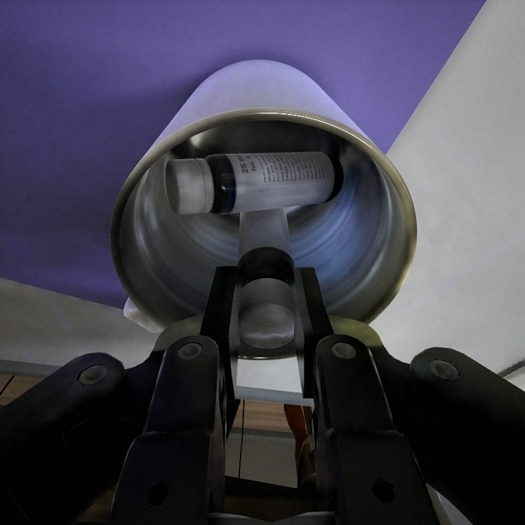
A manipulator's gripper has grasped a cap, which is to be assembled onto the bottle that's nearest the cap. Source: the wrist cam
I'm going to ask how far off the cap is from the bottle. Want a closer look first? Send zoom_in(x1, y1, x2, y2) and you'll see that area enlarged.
zoom_in(220, 250, 320, 350)
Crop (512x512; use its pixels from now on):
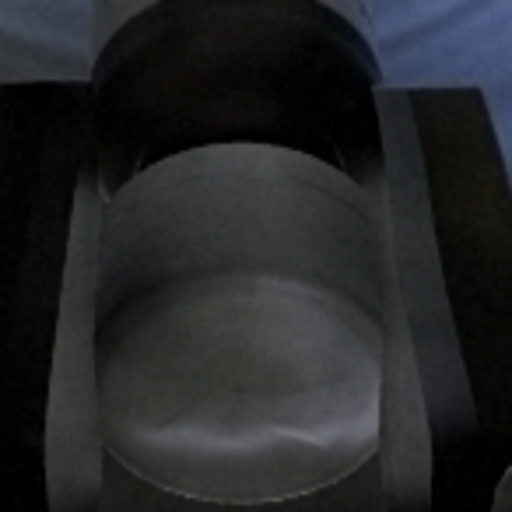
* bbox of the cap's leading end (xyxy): [89, 140, 389, 369]
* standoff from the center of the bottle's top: 5.5 mm
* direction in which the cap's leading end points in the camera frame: [0.00, -0.56, 0.83]
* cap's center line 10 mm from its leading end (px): (242, 360)
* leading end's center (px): (240, 260)
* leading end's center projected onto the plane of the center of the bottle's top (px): (237, 208)
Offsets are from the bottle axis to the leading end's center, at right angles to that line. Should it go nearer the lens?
No
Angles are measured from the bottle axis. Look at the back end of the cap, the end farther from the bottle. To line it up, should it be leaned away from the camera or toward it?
Away
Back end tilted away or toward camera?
toward
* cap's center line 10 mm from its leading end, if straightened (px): (245, 365)
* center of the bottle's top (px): (241, 223)
